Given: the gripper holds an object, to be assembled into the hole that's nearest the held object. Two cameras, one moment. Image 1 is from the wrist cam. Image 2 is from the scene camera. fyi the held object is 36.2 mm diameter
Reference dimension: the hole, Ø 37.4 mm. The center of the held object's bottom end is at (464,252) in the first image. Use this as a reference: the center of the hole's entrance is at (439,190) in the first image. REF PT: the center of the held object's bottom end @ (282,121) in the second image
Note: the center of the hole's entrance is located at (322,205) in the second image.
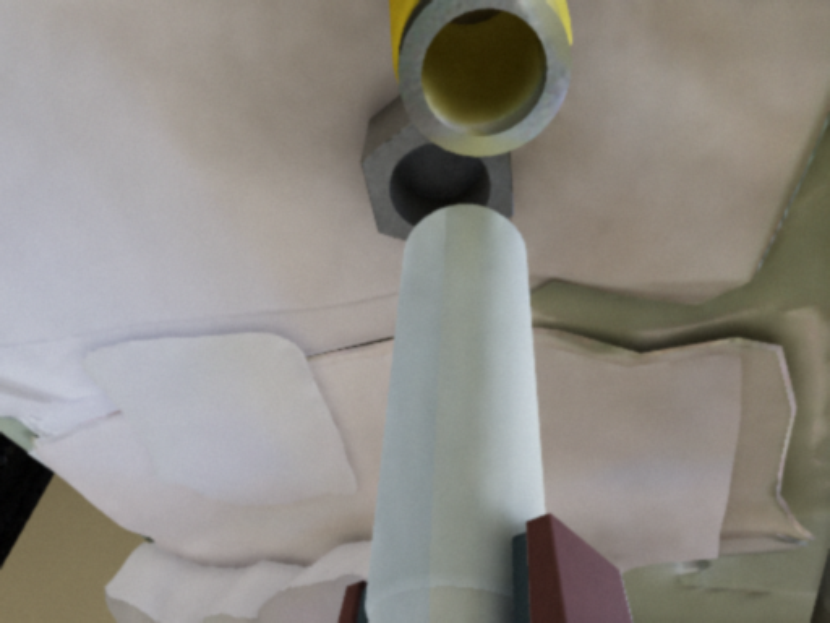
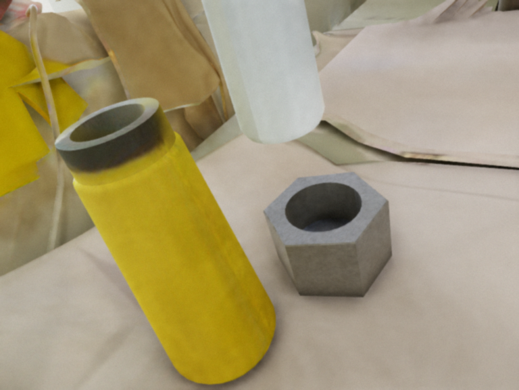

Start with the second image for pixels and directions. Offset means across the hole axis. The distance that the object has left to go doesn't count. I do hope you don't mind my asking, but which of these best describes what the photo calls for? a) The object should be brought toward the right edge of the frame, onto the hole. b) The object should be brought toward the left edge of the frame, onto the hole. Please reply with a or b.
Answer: a
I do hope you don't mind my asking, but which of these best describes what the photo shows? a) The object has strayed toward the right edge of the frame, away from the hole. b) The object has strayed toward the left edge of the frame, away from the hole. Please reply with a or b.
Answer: b
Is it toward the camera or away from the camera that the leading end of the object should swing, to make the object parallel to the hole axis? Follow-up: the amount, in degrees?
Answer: 4 degrees toward
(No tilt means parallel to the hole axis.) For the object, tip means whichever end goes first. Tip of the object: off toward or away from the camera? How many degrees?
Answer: Away, 4°
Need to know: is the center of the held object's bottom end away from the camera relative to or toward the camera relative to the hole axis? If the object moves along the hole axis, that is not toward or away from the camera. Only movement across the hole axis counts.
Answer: away
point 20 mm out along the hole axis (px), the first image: (439,219)
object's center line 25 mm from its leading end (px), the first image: (463,304)
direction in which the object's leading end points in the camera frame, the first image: [0.08, -0.63, 0.77]
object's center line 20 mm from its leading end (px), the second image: (271,76)
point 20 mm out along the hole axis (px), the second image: (315,171)
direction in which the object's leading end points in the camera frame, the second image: [0.26, 0.74, 0.62]
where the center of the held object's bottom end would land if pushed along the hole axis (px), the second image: (303,206)
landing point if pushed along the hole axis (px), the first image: (460,175)
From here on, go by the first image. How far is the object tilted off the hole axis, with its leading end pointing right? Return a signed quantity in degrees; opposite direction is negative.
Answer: 2
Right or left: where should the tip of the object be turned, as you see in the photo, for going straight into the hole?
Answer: left
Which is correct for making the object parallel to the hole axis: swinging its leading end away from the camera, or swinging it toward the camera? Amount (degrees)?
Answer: 3 degrees toward
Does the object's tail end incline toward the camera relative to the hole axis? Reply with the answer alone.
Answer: yes
